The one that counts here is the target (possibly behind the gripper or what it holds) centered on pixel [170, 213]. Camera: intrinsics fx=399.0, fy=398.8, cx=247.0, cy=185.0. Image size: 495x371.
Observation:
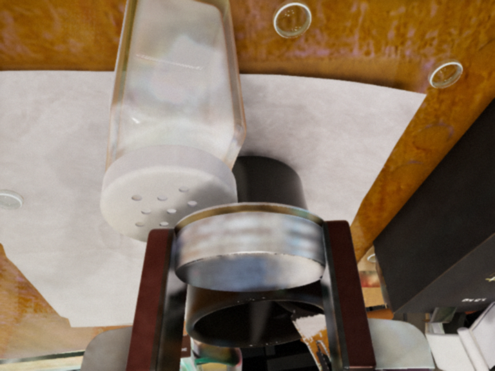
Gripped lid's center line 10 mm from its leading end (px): (251, 266)
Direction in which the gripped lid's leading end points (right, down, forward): [-0.02, -0.89, 0.45]
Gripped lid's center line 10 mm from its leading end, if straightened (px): (254, 264)
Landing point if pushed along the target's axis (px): (247, 207)

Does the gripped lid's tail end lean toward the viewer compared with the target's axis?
No
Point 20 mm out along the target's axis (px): (169, 275)

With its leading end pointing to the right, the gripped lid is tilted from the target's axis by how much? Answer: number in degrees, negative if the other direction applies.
4
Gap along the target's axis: 9 mm
